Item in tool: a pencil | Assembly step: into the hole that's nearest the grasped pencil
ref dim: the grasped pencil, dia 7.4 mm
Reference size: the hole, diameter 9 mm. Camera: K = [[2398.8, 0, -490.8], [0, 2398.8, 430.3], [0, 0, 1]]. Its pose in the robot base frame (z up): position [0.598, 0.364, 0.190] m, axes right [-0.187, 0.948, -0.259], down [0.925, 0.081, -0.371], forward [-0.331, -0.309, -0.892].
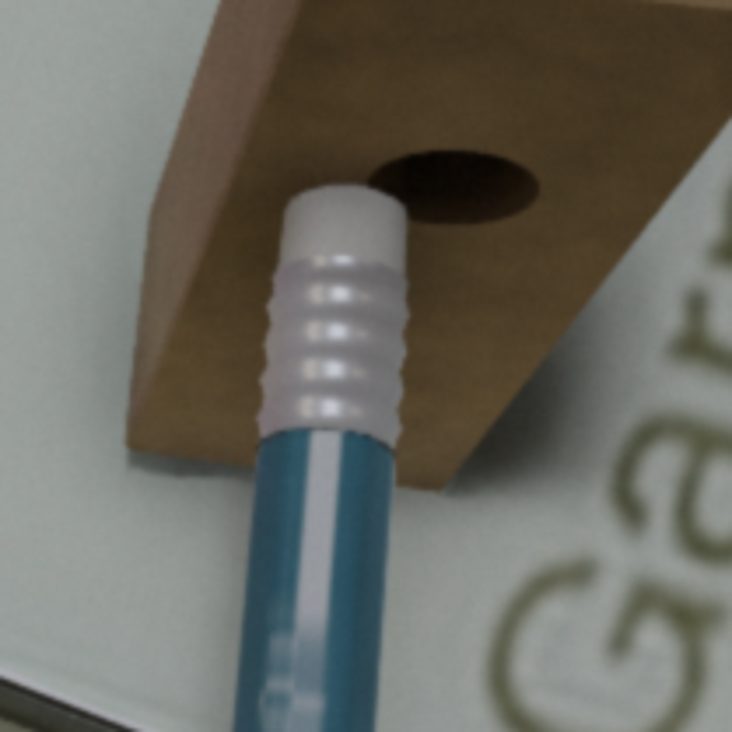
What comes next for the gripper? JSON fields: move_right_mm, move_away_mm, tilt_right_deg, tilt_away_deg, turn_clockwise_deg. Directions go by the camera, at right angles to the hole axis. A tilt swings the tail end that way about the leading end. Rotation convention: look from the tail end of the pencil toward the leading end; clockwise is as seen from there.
{"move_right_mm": 5.5, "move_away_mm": -1.3, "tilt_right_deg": 0, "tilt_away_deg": 0, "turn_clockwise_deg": 0}
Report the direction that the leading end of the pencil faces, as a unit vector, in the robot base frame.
[-1.00, 0.00, 0.00]
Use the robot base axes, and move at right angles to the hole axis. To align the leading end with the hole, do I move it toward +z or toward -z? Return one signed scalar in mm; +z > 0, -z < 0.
1.5
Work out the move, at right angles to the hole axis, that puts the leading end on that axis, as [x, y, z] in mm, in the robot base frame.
[0.0, 5.4, 1.5]
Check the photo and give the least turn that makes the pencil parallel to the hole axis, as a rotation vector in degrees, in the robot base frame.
[0, 0, 0]
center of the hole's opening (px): (451, 189)
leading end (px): (346, 203)
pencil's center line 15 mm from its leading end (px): (326, 448)
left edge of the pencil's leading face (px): (285, 201)
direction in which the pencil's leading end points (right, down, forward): [0.19, -0.93, 0.33]
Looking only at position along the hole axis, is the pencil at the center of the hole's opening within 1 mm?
yes
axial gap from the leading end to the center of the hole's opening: 0.5 mm
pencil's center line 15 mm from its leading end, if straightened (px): (326, 448)
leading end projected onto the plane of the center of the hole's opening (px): (347, 196)
